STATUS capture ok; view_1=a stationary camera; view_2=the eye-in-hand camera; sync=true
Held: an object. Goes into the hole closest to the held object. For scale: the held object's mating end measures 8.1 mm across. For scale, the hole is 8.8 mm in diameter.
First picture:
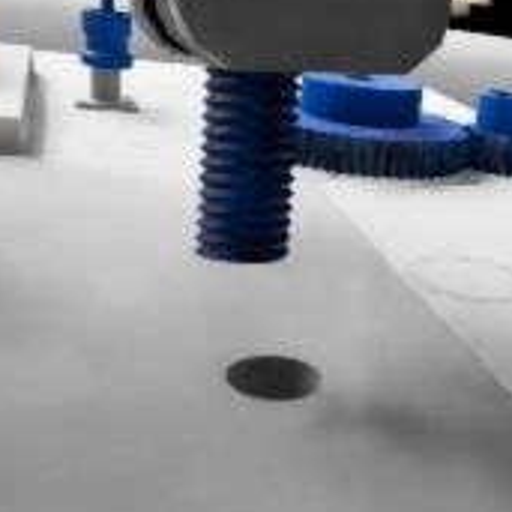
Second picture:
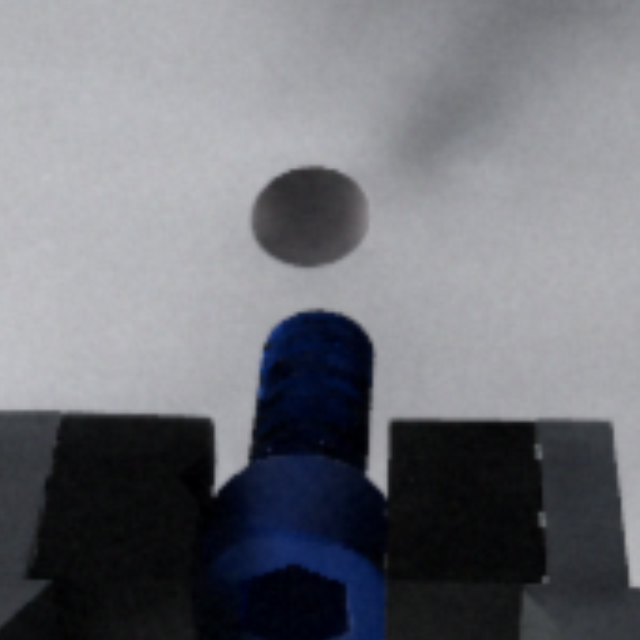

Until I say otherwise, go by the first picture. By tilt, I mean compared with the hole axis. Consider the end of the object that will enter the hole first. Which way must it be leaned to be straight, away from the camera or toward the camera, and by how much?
Away from the camera, 7°

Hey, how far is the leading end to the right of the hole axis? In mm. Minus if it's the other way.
-3.8
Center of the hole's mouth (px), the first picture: (275, 376)
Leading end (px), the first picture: (242, 254)
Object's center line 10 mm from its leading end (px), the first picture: (249, 139)
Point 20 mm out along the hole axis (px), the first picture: (293, 168)
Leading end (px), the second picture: (318, 351)
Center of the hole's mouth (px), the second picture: (311, 218)
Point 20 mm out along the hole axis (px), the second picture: (331, 374)
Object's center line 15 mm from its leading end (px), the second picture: (306, 478)
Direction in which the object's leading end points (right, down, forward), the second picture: [0.01, -0.55, 0.83]
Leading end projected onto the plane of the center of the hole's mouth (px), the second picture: (307, 260)
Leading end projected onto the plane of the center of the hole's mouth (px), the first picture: (233, 376)

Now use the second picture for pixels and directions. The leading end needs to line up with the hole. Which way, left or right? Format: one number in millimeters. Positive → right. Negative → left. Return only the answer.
0.7

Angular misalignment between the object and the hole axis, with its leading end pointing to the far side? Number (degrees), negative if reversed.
2

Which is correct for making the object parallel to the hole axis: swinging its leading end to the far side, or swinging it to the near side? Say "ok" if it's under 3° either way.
ok
